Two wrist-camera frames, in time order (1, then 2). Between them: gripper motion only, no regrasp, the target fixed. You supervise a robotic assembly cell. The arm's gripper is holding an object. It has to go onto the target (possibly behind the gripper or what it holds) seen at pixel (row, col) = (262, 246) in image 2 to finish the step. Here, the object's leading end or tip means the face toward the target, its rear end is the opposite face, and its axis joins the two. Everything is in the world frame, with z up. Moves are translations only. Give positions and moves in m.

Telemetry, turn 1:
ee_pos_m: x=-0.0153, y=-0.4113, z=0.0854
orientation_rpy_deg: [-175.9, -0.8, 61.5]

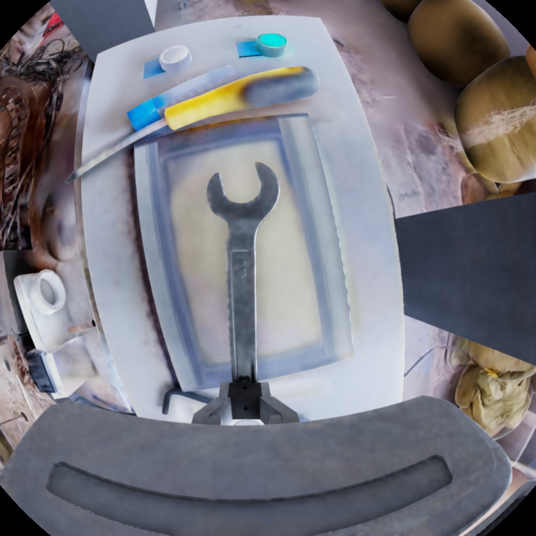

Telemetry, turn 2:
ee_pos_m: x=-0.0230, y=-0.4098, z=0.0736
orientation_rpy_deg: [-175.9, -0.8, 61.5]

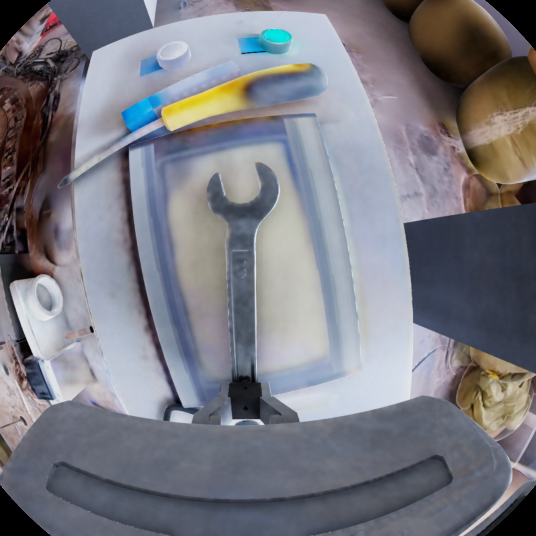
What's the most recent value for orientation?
[-175.9, -0.8, 61.5]
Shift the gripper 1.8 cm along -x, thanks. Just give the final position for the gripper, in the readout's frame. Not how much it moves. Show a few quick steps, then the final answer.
Now at x=-0.0230, y=-0.4098, z=0.0736
Move by x=-0.0180, y=0.0000, z=0.0000
x: -0.0230 - 0.0180 = -0.0410
y: -0.4098 + 0.0000 = -0.4098
z: 0.0736 + 0.0000 = 0.0736
=> x=-0.0410, y=-0.4098, z=0.0736
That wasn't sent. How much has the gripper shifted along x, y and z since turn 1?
x=-0.0077, y=0.0015, z=-0.0118
